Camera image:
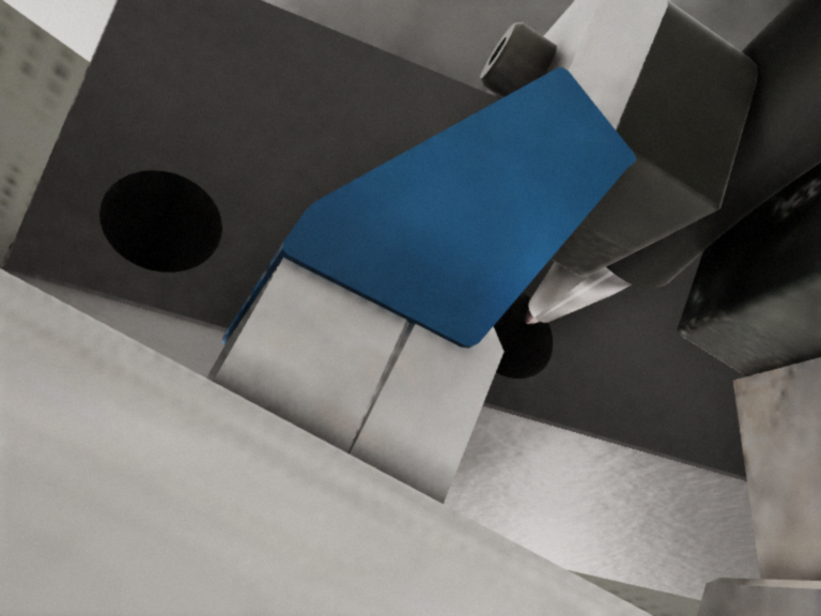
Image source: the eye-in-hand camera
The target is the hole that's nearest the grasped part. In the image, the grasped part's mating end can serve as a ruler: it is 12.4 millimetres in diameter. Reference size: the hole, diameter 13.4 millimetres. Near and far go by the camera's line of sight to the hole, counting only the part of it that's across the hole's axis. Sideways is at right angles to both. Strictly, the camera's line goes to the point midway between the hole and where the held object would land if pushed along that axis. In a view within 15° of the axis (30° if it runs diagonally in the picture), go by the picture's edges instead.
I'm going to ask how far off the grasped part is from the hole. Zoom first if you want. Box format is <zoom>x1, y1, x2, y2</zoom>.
<zoom>370, 240, 570, 440</zoom>
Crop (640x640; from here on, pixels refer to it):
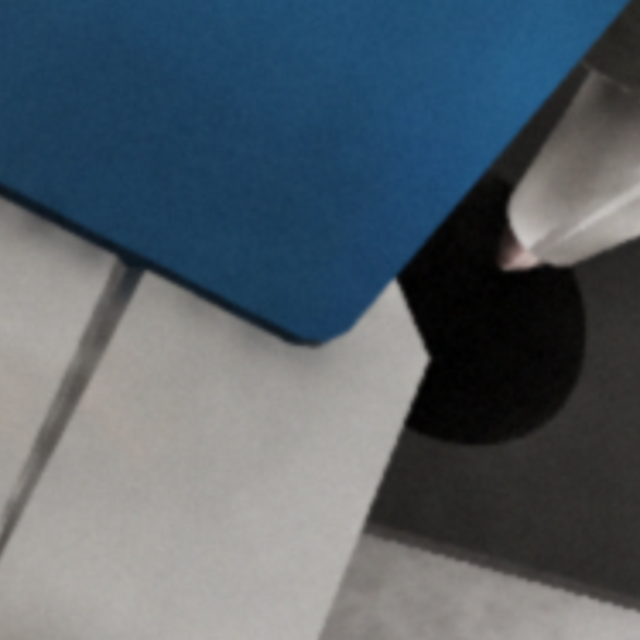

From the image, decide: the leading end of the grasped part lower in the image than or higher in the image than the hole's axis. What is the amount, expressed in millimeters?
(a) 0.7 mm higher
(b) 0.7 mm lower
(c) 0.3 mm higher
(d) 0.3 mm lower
b

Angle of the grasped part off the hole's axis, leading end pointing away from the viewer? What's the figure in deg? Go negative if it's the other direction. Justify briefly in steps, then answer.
If it were straight, the grasped part would be seen about 42° from end-on
It's seen about 45° from end-on
Its rear end leans 45 - 42 = 3° away from the viewer, so its leading end points toward the viewer
So: -3

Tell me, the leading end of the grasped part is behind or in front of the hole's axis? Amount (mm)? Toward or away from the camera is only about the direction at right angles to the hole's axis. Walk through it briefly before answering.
Leading end at (503, 261), hole at (441, 289)
Gap along the axis ≈ 7.2 mm
Pushed straight in, it lands at (410, 340)
Its miss has a component of 56.6 px toward the viewer
Scale that way ≈ 19.37 px/mm
Offset = 56.6 / 19.37 = 2.9 mm
So: 2.9 mm in front

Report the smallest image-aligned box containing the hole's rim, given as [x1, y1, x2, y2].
[291, 142, 586, 445]

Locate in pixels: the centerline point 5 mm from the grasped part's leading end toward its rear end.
(579, 198)

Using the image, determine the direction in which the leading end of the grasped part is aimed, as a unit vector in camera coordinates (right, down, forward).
[-0.44, 0.47, 0.77]

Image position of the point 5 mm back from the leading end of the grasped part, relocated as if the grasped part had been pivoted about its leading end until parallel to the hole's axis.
(574, 201)
